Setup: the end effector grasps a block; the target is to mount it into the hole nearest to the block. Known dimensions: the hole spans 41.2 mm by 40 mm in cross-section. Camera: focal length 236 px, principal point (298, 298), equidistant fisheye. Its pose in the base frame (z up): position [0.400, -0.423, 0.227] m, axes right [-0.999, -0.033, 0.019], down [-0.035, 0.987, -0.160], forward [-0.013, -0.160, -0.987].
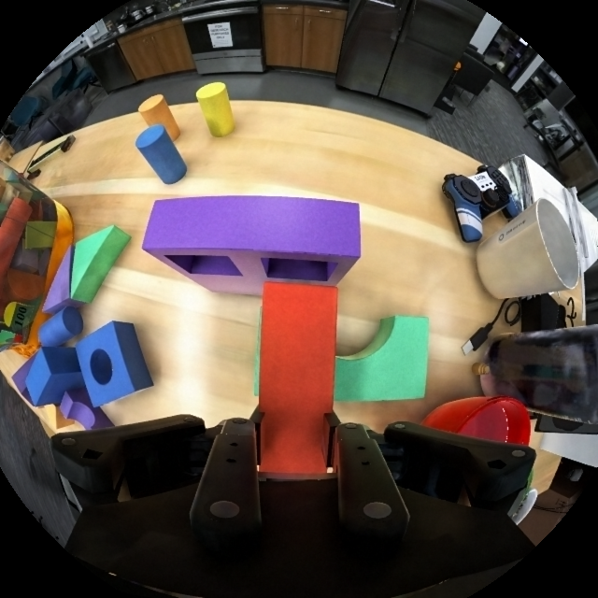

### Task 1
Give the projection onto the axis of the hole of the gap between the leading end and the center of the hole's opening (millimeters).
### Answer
11.8

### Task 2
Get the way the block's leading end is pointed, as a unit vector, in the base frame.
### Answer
[-0.02, -1.00, 0.02]

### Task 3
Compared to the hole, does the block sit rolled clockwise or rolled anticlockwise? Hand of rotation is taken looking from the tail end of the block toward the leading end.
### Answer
clockwise

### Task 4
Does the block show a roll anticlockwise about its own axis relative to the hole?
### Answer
no

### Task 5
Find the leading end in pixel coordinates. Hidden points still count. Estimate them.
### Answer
(296, 289)

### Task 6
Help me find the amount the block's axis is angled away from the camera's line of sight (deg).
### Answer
80

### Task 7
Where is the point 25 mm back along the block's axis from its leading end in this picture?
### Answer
(294, 334)

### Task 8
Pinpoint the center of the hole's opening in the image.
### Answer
(298, 270)

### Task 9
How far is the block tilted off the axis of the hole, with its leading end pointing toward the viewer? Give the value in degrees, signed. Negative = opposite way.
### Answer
+1

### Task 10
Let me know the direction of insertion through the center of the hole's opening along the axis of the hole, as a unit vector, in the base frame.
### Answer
[-0.03, -1.00, 0.00]

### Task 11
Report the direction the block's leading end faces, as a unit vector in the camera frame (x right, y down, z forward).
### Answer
[0.05, -0.99, 0.14]

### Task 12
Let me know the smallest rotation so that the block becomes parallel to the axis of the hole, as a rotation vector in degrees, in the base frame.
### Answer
[1, 0, -1]

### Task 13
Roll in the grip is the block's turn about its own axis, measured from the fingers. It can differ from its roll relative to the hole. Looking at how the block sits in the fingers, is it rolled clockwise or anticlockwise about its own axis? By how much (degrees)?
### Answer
6° clockwise

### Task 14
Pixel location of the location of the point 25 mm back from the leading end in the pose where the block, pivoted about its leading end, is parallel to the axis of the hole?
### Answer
(293, 334)

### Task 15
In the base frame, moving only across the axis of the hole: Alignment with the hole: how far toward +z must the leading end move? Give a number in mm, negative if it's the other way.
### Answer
-3.1

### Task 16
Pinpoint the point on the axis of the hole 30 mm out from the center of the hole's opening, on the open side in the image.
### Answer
(294, 322)

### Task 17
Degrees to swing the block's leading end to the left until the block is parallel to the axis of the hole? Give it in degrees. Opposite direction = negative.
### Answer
-1

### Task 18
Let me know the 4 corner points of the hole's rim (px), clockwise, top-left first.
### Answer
(259, 257), (338, 262), (327, 281), (267, 277)

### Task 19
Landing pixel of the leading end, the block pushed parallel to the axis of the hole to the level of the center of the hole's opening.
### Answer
(298, 269)
